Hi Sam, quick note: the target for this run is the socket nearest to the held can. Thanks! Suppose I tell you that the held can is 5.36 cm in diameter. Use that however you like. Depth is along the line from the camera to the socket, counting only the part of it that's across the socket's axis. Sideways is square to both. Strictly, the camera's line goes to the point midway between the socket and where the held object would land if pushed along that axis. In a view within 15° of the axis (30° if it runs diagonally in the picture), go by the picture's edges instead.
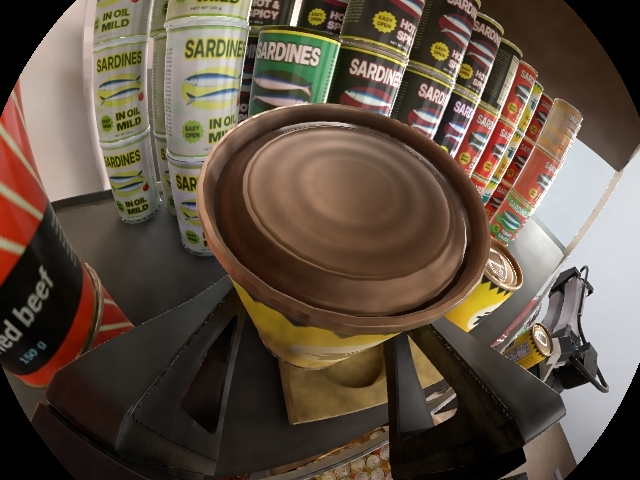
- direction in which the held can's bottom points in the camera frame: [-0.13, 0.56, 0.82]
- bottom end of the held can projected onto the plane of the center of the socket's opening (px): [305, 330]
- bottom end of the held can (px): [311, 314]
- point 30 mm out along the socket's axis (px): [374, 315]
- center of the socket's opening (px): [353, 341]
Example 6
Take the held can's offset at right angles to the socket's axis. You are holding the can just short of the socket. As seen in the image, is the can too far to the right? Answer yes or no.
No
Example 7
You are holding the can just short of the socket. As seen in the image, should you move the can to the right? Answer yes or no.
Yes
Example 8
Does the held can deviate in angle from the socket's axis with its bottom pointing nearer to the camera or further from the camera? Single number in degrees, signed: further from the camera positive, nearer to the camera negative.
+14
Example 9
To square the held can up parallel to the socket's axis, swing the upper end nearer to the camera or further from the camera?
further
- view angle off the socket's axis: 30°
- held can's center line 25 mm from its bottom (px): [317, 297]
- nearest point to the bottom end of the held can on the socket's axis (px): [365, 327]
